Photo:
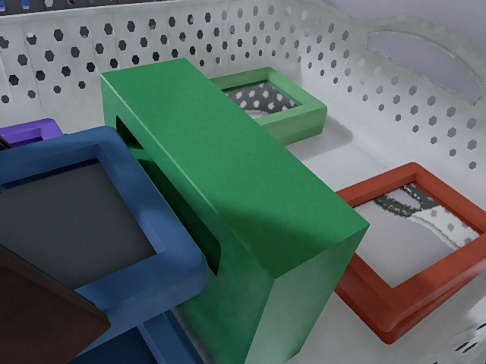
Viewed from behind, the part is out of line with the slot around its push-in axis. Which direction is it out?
Clockwise
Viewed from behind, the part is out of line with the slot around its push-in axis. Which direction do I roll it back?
Counterclockwise
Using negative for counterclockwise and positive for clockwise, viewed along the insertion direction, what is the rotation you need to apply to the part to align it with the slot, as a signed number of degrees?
-2°
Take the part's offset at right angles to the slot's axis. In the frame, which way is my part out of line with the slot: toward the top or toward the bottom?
bottom
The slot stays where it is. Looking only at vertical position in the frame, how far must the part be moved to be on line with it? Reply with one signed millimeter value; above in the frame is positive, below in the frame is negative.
+2.5 mm
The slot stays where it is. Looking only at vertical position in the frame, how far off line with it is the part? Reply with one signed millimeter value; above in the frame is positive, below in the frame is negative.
-2.5 mm
